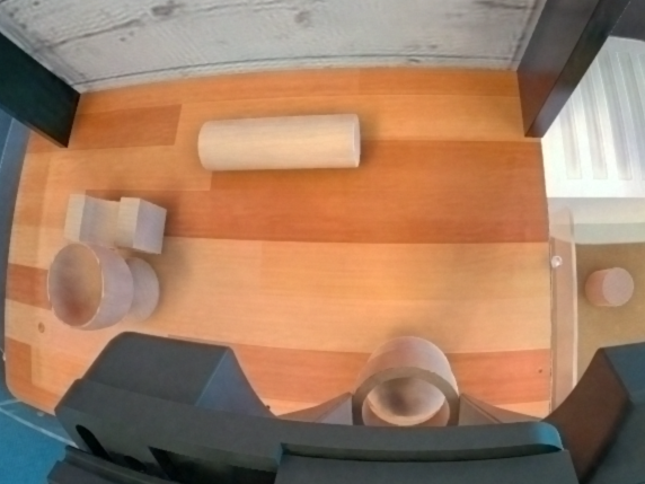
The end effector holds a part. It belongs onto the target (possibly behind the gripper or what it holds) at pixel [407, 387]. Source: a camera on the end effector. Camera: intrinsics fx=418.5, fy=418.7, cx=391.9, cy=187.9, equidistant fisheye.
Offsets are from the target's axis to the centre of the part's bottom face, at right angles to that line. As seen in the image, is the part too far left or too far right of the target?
Too far left
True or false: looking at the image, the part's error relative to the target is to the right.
False
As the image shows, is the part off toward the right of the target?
No
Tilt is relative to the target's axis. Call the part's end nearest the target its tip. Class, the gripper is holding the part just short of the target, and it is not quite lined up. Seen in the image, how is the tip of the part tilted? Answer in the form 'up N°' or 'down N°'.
up 17.5°
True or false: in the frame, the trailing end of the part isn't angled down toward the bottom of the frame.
False
